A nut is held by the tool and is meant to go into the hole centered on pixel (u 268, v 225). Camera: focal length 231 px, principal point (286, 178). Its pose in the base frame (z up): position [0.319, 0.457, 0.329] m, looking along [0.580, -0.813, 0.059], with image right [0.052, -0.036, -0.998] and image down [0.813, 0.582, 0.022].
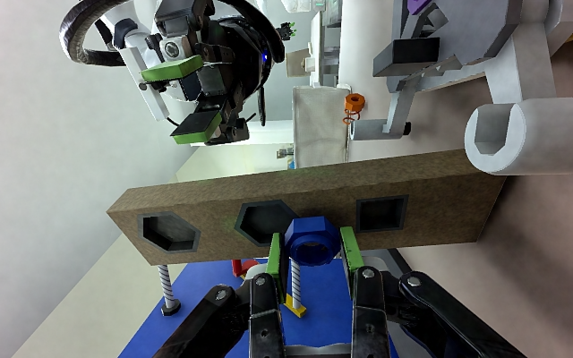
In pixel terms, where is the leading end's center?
(311, 234)
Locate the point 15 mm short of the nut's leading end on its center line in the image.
(312, 253)
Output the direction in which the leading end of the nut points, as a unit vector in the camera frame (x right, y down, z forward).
[0.04, -0.57, 0.82]
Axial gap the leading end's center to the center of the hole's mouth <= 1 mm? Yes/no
no
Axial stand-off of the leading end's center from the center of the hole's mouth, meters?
0.011 m
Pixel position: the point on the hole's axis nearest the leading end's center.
(267, 236)
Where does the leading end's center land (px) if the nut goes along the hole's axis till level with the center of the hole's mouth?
(310, 223)
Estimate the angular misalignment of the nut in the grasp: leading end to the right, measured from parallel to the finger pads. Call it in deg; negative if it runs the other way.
1
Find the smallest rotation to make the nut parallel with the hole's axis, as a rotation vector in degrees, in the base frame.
[0, 0, -1]
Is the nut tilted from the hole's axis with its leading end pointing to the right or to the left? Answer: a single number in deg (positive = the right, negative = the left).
0
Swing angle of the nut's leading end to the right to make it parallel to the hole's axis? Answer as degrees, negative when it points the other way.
0
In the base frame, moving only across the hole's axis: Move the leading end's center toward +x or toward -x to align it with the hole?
+x
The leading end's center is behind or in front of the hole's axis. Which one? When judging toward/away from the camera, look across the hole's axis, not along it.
in front
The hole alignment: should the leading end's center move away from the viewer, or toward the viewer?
away
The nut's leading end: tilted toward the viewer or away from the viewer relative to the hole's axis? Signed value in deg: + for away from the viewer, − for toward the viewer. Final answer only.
1
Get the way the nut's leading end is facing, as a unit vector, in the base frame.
[0.01, -1.00, 0.00]
